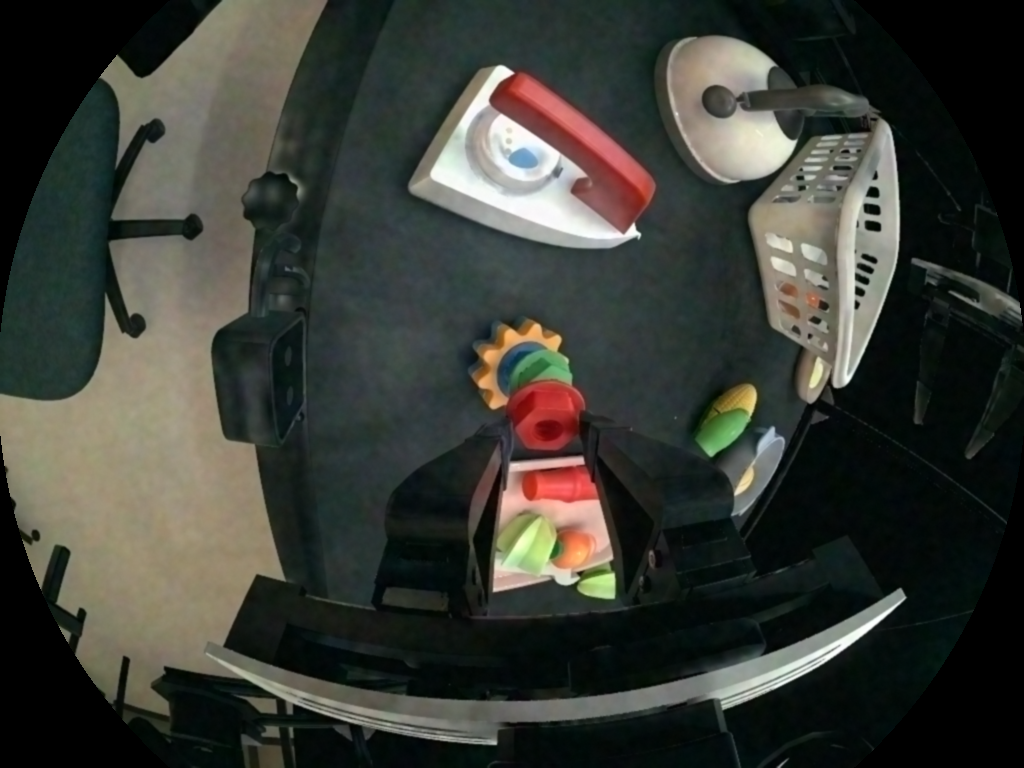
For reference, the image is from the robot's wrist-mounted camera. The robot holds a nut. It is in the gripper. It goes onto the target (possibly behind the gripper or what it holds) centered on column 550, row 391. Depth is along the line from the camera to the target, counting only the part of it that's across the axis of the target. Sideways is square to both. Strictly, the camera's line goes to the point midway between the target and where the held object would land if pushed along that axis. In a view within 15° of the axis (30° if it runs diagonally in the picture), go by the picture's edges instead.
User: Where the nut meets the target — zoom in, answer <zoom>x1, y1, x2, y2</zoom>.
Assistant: <zoom>450, 320, 640, 510</zoom>
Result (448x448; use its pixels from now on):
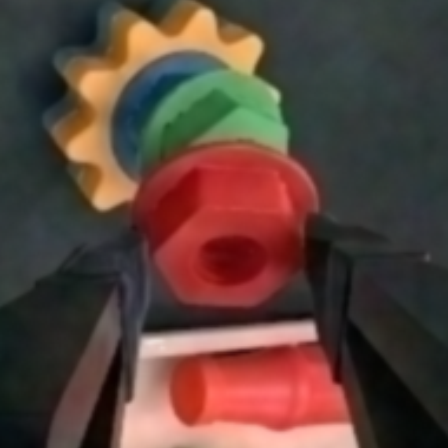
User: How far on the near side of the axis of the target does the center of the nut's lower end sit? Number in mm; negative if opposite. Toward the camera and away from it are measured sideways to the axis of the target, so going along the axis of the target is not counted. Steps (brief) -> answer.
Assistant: Leading end at (224, 211), target at (237, 168)
Gap along the axis ≈ 14.7 mm
Pushed straight on, it lands at (189, 178)
Its miss has a component of 29.0 px to the near side
Scale that way ≈ 3.91 px/mm
Offset = 29.0 / 3.91 = 7.4 mm
So: 7.4
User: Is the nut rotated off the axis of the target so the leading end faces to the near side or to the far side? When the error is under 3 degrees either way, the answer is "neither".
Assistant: far side
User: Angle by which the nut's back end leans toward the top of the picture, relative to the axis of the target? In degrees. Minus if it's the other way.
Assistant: -26
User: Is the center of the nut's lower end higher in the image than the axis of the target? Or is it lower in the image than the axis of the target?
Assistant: lower
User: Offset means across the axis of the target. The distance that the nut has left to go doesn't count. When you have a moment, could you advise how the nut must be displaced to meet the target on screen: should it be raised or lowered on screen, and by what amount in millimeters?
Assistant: Raised, 8.0 mm
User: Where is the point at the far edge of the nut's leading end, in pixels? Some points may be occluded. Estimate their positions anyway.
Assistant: (274, 261)
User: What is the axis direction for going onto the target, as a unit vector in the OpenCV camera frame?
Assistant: [-0.39, -0.40, 0.83]
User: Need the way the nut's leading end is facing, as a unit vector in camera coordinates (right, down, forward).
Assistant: [-0.01, -0.63, 0.78]
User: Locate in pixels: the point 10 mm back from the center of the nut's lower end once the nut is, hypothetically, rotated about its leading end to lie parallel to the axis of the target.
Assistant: (251, 237)
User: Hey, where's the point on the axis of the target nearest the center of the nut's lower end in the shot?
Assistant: (275, 200)
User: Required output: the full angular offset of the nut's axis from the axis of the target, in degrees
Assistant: 26 degrees
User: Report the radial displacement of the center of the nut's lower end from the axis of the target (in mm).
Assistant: 10.9 mm
